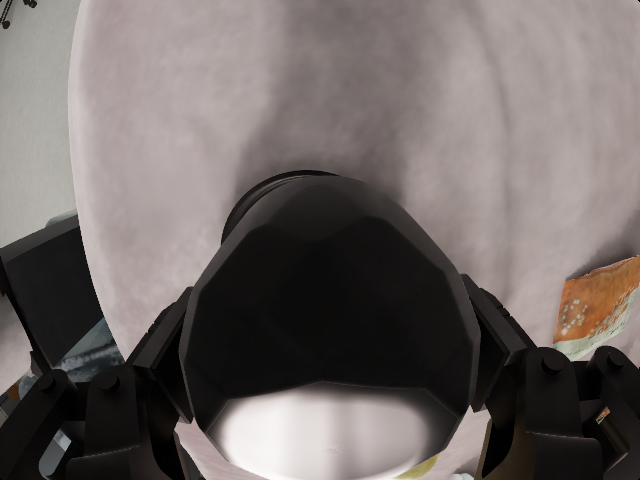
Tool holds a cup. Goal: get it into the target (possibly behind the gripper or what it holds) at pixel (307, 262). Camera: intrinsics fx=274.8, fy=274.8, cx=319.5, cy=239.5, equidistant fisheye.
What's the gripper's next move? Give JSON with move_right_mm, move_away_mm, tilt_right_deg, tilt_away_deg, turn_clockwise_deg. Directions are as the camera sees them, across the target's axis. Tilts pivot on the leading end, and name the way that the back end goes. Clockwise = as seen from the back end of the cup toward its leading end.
{"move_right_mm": -8.2, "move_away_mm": 4.1, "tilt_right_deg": 0, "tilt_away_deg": -2, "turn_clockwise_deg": 0}

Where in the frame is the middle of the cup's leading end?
(327, 277)

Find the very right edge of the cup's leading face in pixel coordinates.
(422, 280)

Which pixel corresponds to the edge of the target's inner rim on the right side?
(392, 266)

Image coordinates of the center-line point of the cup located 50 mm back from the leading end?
(330, 385)

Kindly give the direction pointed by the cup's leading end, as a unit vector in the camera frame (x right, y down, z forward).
[0.00, -0.37, 0.93]

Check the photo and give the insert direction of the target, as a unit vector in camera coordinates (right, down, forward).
[0.01, -0.33, 0.95]

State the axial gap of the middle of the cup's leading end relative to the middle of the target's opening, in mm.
21.8 mm

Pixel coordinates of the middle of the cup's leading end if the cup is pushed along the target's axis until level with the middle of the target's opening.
(326, 255)
